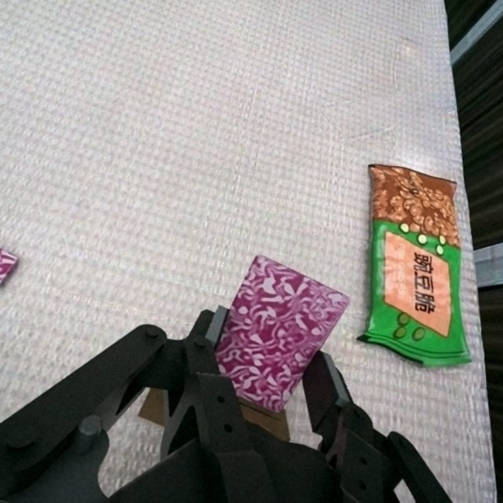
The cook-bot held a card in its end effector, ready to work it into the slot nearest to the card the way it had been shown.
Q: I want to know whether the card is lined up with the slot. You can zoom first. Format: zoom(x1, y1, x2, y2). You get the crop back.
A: zoom(110, 220, 340, 450)
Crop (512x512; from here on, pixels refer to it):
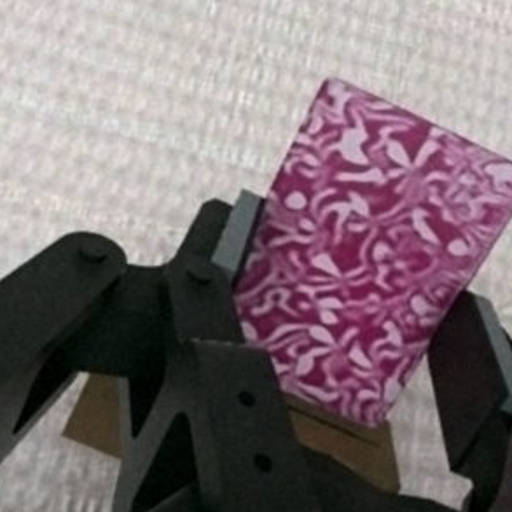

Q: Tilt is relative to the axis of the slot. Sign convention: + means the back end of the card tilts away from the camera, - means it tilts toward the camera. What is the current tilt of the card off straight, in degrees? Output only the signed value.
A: -5.1

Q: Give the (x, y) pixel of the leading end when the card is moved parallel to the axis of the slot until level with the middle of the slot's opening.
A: (279, 399)

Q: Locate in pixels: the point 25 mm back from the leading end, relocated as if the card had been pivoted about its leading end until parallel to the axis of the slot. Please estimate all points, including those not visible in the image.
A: (323, 317)

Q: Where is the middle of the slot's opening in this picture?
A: (263, 395)

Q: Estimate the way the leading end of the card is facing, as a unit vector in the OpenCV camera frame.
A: [-0.43, 0.87, 0.24]

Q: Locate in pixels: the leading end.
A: (283, 392)

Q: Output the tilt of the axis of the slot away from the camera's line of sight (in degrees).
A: 54.2°

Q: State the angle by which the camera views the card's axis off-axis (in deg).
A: 50.2°

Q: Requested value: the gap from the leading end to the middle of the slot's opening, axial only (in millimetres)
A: 2.5 mm
